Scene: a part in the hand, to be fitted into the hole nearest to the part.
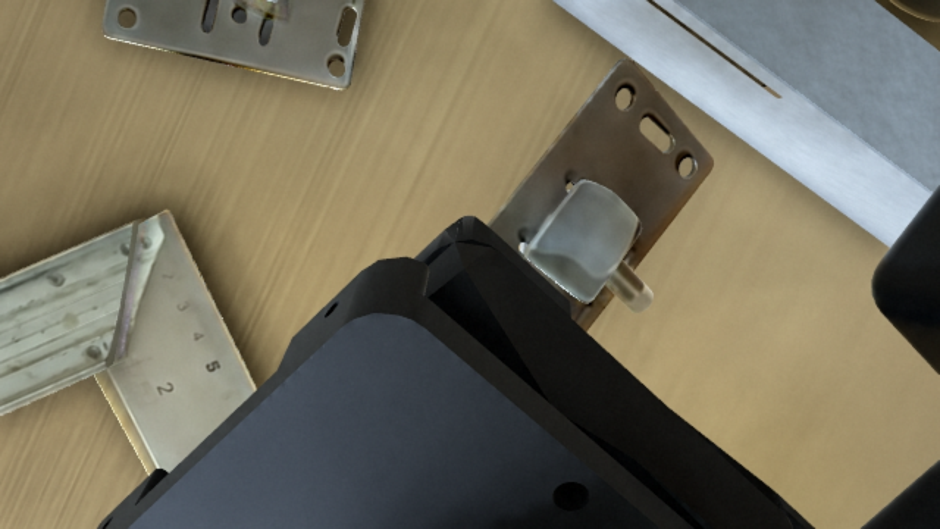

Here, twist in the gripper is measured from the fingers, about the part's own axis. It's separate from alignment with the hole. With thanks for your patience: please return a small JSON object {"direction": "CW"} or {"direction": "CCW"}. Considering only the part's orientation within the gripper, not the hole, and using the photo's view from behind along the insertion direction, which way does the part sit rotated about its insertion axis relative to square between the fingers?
{"direction": "CW"}
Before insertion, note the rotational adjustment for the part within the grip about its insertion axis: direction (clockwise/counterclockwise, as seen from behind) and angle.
Counterclockwise, 12°
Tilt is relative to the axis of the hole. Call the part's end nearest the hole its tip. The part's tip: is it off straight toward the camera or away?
Away, by 7°.
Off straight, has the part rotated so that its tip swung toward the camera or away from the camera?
Away from the camera
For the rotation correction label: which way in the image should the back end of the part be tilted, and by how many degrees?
Right, 3°
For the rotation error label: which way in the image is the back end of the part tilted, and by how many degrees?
Left, 3°
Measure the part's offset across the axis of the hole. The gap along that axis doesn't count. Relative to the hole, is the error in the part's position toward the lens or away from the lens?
Toward the lens
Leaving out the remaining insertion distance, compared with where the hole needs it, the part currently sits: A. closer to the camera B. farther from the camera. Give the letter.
A
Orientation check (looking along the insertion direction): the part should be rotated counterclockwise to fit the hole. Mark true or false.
True
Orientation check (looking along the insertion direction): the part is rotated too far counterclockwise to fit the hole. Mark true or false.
False
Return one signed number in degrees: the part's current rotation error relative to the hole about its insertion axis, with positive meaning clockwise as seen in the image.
21
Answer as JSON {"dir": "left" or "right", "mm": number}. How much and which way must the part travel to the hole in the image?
{"dir": "left", "mm": 4.3}
